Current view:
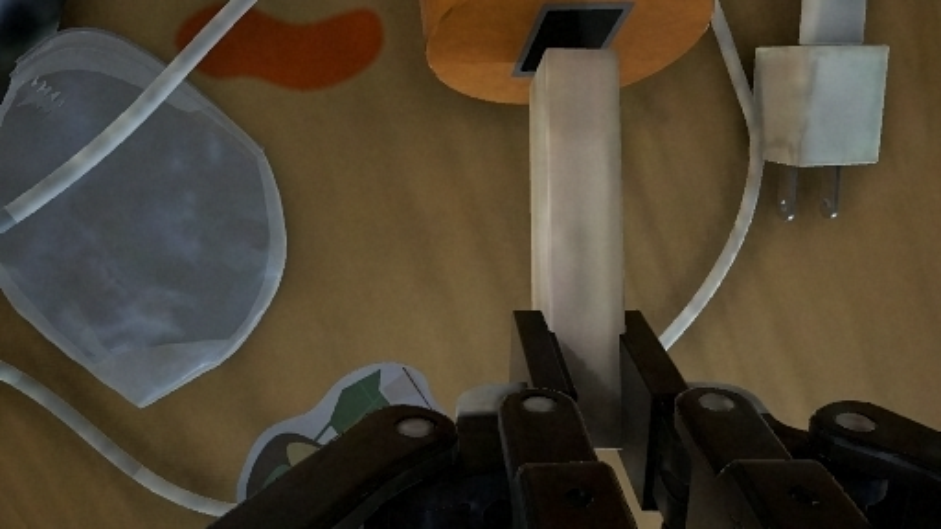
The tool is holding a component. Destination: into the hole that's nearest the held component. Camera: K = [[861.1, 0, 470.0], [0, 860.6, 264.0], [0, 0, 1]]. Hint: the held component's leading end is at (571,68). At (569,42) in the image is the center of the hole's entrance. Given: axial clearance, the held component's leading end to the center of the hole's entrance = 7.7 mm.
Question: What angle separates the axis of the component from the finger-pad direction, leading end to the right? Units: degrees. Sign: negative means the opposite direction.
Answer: 0

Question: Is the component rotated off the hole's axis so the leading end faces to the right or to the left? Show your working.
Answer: Leading end at (571,68)
50 mm back along its center line: (575,314)
If it were straight, that would be at (610,308)
The difference has a component of 35.9 px to the left
At about 5.23 px/mm, that's 35.9 / 5.23 = 6.9 mm
Its tail end leans asin(6.9 / 50) = 8° that way, so its leading end points to the right
Final answer: right

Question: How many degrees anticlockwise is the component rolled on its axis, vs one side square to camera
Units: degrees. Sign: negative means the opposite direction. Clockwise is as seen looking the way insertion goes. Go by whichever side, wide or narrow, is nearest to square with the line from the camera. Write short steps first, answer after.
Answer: Across its leading end, its midline runs from (536,67) to (605,69)
Square to the camera, that would run from (536,70) to (606,66)
So it's rolled about 11° clockwise
Final answer: -11

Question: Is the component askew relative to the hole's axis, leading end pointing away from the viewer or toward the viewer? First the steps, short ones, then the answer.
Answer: If it were straight, the component would be seen about 64° from end-on
It's seen about 71° from end-on
Its tail end leans 71 - 64 = 7° away from the viewer, so its leading end points toward the viewer
Final answer: toward

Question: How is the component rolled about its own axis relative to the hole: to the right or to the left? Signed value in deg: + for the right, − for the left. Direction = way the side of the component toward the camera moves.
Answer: -6

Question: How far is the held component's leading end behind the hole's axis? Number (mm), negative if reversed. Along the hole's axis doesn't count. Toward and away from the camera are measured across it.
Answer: -3.5

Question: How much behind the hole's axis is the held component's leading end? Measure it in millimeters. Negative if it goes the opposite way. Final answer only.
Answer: -3.5

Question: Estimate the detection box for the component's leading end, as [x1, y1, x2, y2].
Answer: [528, 46, 618, 87]

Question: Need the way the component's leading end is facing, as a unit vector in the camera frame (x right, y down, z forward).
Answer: [-0.01, -0.99, 0.11]

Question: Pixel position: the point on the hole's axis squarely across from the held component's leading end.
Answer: (574,75)

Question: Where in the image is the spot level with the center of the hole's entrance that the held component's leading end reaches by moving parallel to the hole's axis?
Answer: (565,34)
